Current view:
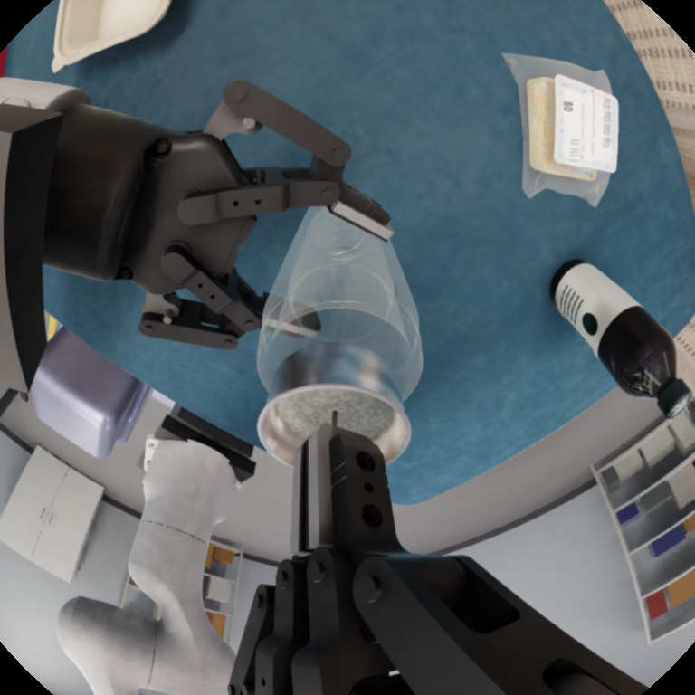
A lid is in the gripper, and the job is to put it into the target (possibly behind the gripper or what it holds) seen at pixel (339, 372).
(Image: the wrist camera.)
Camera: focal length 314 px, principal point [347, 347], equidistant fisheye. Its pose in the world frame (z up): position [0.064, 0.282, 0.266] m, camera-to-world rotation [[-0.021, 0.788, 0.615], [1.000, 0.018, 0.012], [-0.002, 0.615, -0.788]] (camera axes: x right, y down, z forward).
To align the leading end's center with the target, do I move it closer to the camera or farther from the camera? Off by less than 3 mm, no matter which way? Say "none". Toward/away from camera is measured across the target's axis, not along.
Closer
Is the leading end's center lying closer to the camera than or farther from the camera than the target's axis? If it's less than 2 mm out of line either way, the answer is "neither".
Farther
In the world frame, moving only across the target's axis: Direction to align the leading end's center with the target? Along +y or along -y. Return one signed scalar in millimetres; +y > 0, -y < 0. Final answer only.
1.4
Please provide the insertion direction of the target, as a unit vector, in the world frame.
[0.00, 0.00, -1.00]
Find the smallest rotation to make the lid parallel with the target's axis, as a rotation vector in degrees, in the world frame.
[0, 0, 0]
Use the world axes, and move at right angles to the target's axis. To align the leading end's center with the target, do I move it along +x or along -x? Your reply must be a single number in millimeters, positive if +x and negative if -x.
-7.9
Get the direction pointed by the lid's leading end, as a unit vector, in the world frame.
[0.01, 0.00, -1.00]
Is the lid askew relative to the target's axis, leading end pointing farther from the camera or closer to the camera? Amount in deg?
Farther, 0.3 degrees
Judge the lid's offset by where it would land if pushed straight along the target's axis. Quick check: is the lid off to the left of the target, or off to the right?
It's off to the left.
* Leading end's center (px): [335, 392]
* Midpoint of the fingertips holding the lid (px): [335, 461]
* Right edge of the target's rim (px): [412, 375]
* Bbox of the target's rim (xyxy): [266, 310, 412, 419]
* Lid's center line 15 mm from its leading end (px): [334, 424]
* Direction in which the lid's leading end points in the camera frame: [0.01, -0.61, 0.79]
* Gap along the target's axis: 2.5 mm
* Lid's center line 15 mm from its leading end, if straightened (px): [334, 424]
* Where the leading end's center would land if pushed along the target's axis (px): [336, 388]
